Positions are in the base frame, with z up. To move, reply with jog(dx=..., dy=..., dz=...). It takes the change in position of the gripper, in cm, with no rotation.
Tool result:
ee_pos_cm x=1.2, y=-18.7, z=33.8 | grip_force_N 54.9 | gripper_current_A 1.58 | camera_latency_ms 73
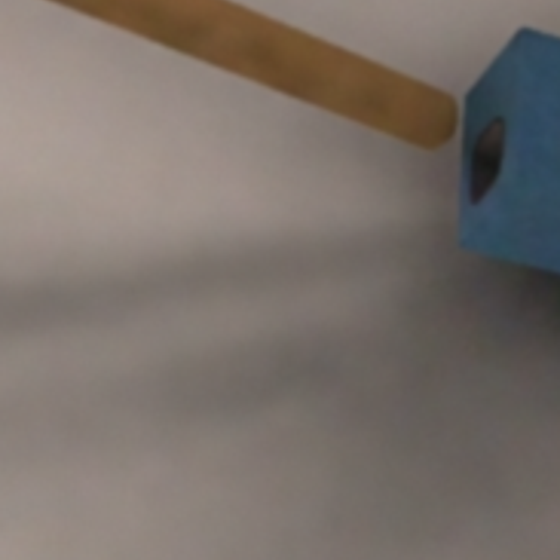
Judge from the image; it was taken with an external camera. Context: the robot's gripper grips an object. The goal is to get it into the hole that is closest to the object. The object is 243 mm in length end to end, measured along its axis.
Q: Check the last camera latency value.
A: 73 ms
